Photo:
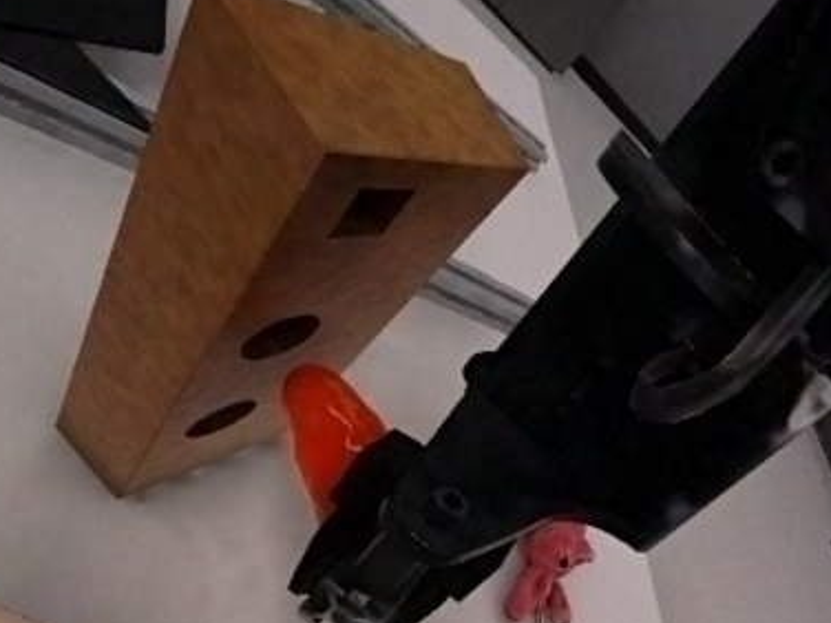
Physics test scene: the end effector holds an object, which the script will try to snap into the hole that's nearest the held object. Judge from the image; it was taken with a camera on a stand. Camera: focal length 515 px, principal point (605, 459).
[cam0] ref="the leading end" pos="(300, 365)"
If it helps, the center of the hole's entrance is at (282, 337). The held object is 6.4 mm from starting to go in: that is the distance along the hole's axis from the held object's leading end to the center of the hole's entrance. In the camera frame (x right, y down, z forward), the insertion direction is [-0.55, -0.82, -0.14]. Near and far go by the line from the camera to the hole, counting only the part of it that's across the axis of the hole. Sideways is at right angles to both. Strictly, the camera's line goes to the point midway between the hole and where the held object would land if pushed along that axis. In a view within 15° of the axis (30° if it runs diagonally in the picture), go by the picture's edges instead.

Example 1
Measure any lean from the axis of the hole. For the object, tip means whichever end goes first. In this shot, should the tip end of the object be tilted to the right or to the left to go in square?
It should be tilted to the left.

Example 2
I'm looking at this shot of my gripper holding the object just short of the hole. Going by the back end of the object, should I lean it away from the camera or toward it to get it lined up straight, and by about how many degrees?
Toward the camera, 6°

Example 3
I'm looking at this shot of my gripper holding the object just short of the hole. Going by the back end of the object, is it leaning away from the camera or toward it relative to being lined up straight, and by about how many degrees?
Away from the camera, 6°

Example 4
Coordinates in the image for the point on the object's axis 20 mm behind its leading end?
(342, 441)

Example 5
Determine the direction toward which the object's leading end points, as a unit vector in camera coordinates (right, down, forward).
[-0.40, -0.89, -0.19]

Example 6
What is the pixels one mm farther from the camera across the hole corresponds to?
1.6

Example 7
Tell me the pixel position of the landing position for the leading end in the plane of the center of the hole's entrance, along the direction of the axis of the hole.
(283, 343)

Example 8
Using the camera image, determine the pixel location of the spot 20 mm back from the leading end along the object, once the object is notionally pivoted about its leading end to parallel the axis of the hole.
(351, 435)

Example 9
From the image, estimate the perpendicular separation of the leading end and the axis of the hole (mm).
4 mm

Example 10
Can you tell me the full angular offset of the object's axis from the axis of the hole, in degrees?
10 degrees
